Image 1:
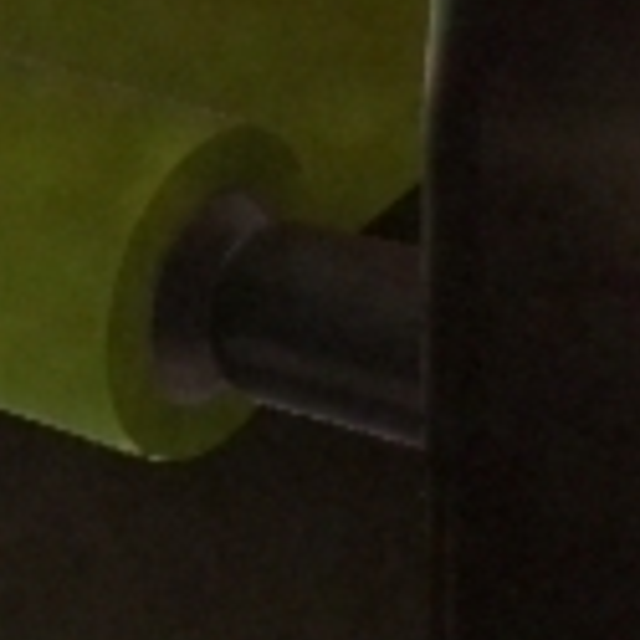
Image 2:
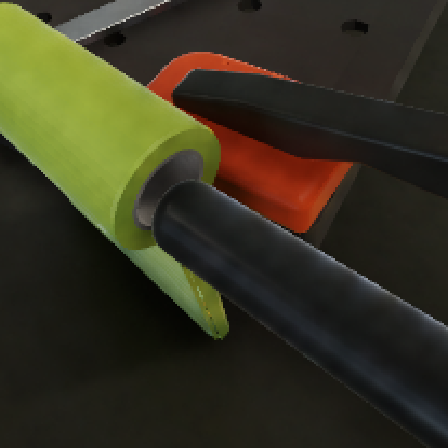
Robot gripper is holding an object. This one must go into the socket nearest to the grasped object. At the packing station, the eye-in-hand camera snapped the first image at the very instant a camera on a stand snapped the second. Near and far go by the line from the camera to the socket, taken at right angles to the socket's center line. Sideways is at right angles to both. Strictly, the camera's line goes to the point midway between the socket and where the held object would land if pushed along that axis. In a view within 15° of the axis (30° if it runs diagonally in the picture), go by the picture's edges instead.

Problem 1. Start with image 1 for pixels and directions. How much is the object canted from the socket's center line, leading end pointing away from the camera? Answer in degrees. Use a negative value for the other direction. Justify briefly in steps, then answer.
If it were straight, the object would be seen about 57° from end-on
It's seen about 53° from end-on
Its back end leans 57 - 53 = 4° towards the camera, so its leading end points away from the camera
Answer: 4
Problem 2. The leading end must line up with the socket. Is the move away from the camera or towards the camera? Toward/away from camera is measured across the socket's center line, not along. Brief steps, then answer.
Image 1: leading end at [242, 300], socket at [213, 293]
Image 2: leading end at [168, 206], socket at [169, 190]
Let g be the gap along the axis, d the offset away from image 1's camera, and s the offset downward in image 1
s ≈ -0.1 mm
In image 1 it looks 1.6 mm out along the axis: 0.84 g + 0.55 d = 1.6
In image 2 it looks 1.6 mm across the axis (down is positive): 0.8 d + 0.6 s = 1.6
Solving: g = 0.5 mm, d = 2.1 mm
Answer: Towards
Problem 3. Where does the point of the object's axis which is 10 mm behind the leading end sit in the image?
[389, 339]
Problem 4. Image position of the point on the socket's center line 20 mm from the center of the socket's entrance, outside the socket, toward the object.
[528, 391]
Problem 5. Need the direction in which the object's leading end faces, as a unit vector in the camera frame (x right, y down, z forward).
[-0.83, -0.16, 0.53]
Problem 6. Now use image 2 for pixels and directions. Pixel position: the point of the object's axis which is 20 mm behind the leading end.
[318, 305]
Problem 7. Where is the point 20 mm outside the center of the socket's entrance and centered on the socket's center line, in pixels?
[311, 302]
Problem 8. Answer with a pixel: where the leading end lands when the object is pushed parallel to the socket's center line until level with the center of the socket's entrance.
[165, 203]
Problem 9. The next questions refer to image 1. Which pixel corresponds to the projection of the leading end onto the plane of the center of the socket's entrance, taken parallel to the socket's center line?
[234, 298]
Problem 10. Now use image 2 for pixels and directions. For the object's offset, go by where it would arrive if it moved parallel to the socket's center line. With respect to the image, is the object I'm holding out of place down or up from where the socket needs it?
down
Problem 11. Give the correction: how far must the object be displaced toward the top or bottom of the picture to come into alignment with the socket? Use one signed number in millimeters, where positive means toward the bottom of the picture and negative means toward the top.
-1.6 mm
